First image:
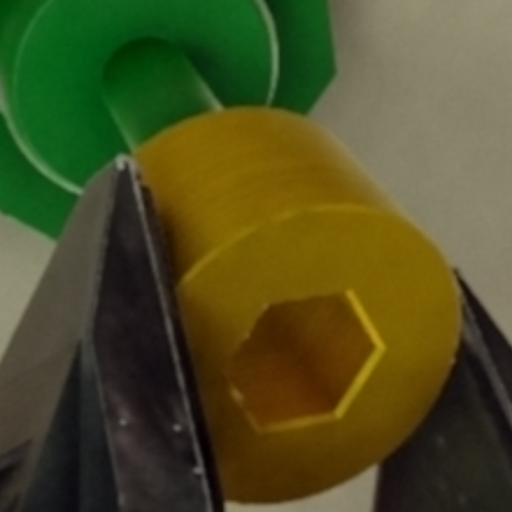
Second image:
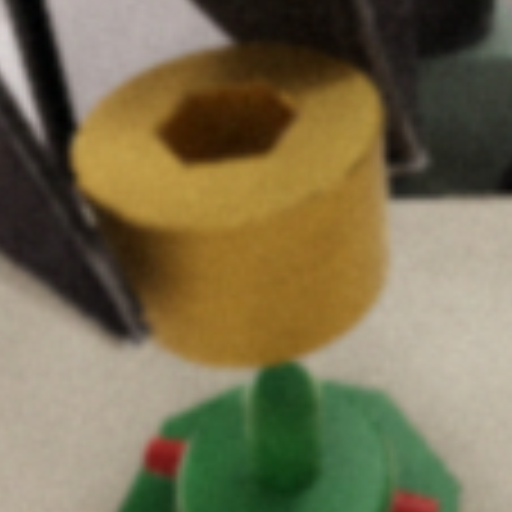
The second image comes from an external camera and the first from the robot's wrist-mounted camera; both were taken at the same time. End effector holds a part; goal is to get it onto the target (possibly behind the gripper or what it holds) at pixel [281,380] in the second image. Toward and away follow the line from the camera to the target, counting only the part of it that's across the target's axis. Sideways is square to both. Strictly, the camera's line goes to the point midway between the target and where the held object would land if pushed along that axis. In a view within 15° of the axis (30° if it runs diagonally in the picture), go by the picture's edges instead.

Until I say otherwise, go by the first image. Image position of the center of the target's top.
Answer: (187, 146)
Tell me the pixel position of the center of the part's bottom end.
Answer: (224, 250)
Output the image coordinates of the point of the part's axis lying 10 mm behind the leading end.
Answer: (269, 313)
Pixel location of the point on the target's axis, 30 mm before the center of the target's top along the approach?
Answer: (282, 301)
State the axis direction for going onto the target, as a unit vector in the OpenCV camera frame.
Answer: [-0.29, -0.37, 0.89]
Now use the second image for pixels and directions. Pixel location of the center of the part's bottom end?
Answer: (260, 260)
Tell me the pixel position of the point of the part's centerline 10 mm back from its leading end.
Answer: (242, 183)
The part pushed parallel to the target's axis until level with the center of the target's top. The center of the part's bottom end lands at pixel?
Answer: (267, 367)
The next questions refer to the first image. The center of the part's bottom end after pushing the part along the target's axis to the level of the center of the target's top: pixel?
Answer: (177, 170)
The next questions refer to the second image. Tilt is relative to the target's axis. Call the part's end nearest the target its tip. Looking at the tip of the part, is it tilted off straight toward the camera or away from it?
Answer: Away
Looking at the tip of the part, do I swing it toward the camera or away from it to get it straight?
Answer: Toward
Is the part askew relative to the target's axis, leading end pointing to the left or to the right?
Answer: Right
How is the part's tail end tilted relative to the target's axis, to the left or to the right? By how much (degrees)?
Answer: 6° left
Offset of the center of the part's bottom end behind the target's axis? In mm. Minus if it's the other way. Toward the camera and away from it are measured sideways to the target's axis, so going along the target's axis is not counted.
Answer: 2
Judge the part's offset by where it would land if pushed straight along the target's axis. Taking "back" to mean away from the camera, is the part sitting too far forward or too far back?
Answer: too far back
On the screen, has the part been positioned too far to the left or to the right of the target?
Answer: It has been positioned too far to the left.
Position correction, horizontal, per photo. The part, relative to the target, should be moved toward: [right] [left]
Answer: Right
